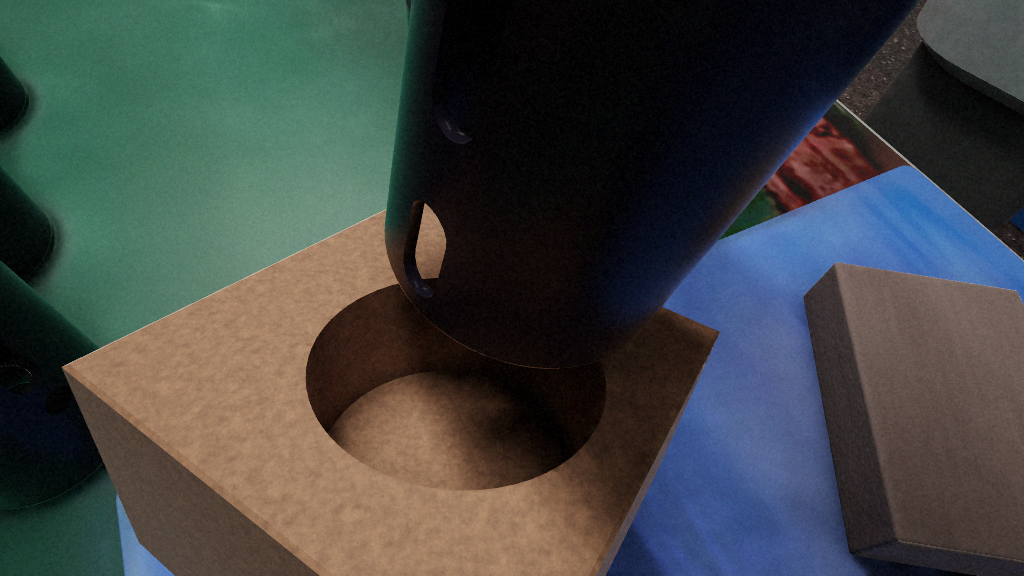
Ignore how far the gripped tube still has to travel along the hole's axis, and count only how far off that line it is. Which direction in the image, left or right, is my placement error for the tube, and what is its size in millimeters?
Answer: Right, 8.6 mm
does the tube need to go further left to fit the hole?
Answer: yes
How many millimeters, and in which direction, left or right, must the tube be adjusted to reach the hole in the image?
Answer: 8.6 mm, left
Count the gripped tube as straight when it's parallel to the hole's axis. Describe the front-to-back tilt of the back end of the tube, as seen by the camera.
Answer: Leaning toward the camera
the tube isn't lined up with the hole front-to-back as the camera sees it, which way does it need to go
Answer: forward, toward the camera
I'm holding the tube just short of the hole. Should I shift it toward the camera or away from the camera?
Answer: I should shift it toward the camera.
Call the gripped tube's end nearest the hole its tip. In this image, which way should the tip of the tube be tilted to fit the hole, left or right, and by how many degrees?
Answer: Right, 8 degrees
